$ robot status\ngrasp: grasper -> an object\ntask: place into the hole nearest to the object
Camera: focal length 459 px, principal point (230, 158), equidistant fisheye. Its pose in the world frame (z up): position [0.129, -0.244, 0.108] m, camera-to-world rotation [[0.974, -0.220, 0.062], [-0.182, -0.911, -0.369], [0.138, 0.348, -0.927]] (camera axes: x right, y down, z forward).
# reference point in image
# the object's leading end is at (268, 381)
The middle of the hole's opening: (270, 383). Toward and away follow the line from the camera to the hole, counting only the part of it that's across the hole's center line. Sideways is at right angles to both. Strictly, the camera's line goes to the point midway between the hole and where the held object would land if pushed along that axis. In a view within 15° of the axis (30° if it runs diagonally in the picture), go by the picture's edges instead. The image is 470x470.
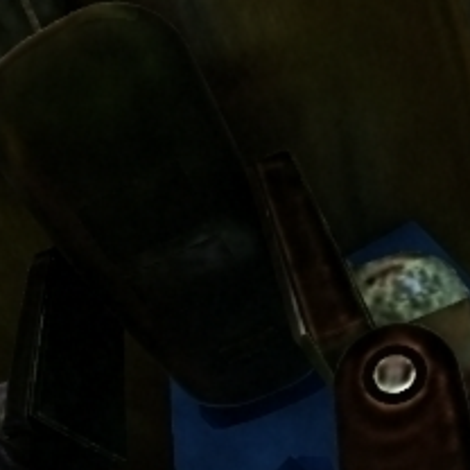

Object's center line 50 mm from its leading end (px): (173, 245)
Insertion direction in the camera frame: [0.45, 0.81, 0.37]
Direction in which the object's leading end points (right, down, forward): [0.40, 0.79, 0.46]
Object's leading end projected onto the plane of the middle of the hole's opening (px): (270, 383)
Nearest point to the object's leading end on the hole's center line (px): (268, 381)

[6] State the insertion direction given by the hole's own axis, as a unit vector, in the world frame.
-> [0.28, -0.96, 0.00]

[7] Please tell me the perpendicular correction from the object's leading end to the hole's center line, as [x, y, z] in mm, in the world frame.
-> [0.0, 0.0, 0.0]

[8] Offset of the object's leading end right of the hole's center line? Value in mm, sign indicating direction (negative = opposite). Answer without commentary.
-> 0.0

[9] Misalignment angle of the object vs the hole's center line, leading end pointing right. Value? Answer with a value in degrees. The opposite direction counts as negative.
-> -0.8

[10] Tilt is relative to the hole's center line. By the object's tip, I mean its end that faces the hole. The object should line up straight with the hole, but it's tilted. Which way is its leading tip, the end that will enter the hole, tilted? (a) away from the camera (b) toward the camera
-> a

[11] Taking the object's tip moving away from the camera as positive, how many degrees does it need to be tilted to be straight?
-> -6.1°

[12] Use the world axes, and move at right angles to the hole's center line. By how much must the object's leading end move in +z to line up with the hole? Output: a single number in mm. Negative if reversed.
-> 0.0
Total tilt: 6.1°
